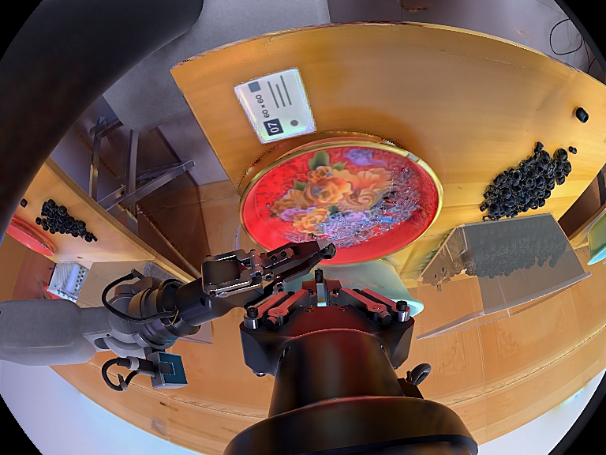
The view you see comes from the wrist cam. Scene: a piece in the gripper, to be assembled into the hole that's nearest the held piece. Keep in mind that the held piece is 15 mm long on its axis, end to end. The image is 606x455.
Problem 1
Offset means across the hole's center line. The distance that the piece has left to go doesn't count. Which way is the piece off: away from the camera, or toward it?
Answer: away
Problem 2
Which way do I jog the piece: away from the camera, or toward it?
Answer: toward
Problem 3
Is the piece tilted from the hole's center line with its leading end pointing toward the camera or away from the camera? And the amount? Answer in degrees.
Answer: Can't tell exactly from this view: somewhere between 37° toward and 7° toward. A closer look or another angle would help.
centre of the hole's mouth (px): (327, 257)
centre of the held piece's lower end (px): (318, 268)
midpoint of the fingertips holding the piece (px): (318, 279)
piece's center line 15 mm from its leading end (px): (319, 283)
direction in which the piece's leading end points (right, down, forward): [-0.03, -0.94, 0.33]
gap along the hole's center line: 7.1 mm
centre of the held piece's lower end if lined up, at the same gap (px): (327, 263)
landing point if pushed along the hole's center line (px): (318, 261)
